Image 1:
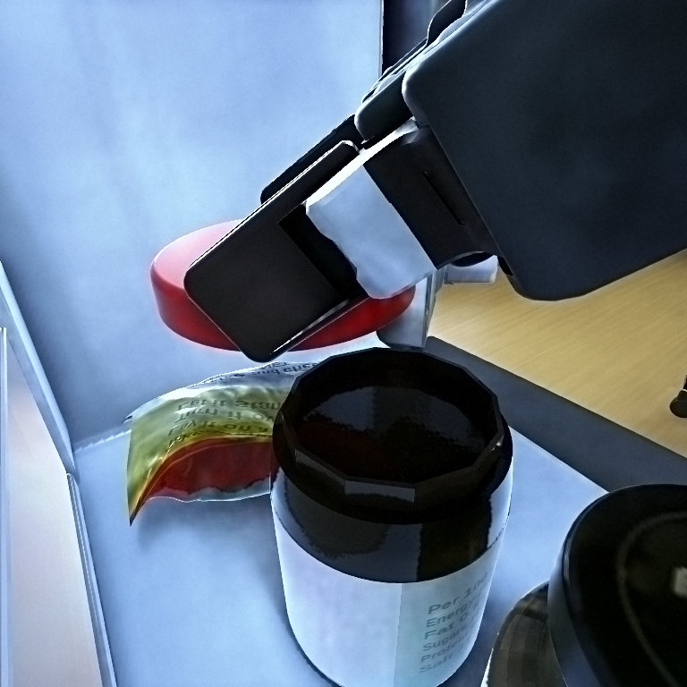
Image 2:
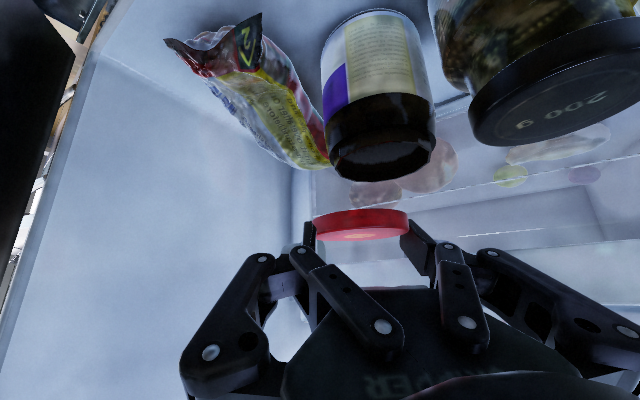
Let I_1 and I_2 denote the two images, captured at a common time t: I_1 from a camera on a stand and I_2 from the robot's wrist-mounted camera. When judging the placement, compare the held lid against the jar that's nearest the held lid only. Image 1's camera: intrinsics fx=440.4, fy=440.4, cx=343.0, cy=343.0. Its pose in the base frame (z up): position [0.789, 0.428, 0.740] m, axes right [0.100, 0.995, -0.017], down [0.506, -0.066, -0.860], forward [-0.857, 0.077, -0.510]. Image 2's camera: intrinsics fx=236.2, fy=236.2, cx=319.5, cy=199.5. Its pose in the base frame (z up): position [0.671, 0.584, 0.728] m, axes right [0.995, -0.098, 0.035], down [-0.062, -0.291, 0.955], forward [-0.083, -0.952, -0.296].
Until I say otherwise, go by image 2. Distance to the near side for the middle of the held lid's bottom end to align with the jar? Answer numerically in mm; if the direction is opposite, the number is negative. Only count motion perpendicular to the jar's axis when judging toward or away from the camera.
22.3

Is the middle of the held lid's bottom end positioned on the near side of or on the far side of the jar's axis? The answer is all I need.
Far side

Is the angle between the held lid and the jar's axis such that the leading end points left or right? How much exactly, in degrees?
0°
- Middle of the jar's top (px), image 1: x=390, y=402
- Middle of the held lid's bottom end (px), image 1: x=289, y=287
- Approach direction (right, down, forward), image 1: [0.02, 0.86, 0.51]
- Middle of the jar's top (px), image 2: x=381, y=165
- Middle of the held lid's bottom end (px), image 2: x=358, y=219
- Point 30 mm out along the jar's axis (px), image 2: x=387, y=212
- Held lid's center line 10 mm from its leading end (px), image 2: x=359, y=234
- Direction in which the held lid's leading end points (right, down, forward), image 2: [-0.04, -0.96, 0.28]
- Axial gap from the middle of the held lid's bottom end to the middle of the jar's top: 28.0 mm
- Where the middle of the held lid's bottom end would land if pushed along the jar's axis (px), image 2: x=354, y=181
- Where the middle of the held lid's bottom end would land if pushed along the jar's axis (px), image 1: x=297, y=376
